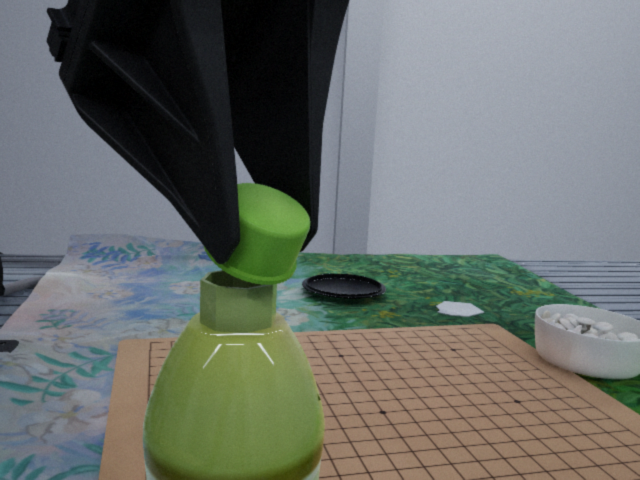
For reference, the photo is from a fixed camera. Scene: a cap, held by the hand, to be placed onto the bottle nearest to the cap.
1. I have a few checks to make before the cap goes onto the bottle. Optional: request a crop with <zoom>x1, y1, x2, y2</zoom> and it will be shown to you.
<zoom>170, 200, 320, 350</zoom>
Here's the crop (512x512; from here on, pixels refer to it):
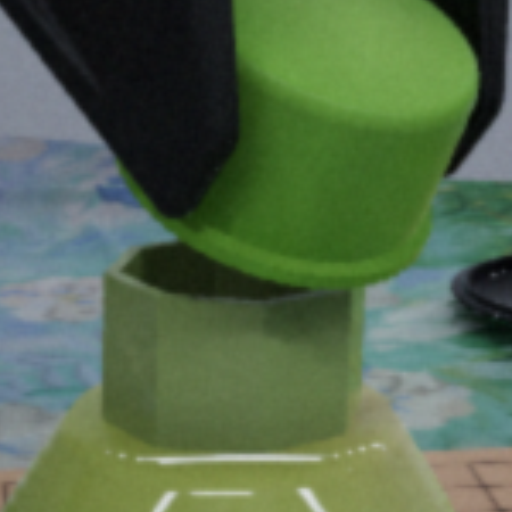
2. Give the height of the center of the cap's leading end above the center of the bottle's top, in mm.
9.9 mm
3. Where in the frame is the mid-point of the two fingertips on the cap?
[354, 158]
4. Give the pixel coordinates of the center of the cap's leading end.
[273, 180]
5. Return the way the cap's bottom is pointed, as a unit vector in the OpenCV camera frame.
[-0.37, 0.79, 0.49]
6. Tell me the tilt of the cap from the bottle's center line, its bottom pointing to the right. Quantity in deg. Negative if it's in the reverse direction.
-16.6
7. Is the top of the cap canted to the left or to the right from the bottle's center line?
right
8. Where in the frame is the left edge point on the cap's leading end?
[110, 136]
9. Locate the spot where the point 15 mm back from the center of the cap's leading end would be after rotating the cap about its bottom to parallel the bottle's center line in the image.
[277, 31]
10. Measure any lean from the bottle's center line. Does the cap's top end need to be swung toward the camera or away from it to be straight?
The top end needs to be swung away from the camera.
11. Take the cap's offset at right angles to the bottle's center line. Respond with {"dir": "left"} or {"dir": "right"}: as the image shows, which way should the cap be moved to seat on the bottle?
{"dir": "left"}
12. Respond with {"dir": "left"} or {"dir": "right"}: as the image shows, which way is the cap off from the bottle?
{"dir": "right"}
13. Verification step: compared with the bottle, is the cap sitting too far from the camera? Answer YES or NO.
NO
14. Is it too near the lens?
Yes
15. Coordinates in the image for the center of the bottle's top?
[236, 267]
